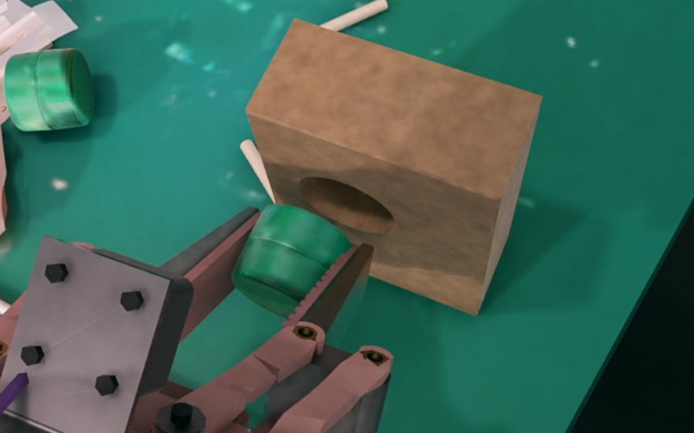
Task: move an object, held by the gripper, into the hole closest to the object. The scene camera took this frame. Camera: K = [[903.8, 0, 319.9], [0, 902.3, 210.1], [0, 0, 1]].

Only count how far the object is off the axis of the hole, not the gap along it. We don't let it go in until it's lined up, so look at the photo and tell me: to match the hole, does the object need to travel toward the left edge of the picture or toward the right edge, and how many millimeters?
Toward the right edge, 7.3 mm

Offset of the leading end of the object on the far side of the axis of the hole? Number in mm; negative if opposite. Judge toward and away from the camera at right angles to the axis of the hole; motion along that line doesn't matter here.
5.5

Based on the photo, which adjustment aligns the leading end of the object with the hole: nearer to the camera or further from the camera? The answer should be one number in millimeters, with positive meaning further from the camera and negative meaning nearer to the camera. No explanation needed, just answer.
-5.5

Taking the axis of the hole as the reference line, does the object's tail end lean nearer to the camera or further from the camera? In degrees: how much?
0.2° nearer

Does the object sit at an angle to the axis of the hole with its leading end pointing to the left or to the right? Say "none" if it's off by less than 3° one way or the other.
none
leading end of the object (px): x=309, y=229
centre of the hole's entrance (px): x=346, y=205
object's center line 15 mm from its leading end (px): x=289, y=269
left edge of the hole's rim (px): x=298, y=183
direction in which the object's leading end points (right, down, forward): [0.42, -0.84, 0.35]
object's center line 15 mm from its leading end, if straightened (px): x=289, y=269
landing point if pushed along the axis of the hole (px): x=323, y=201
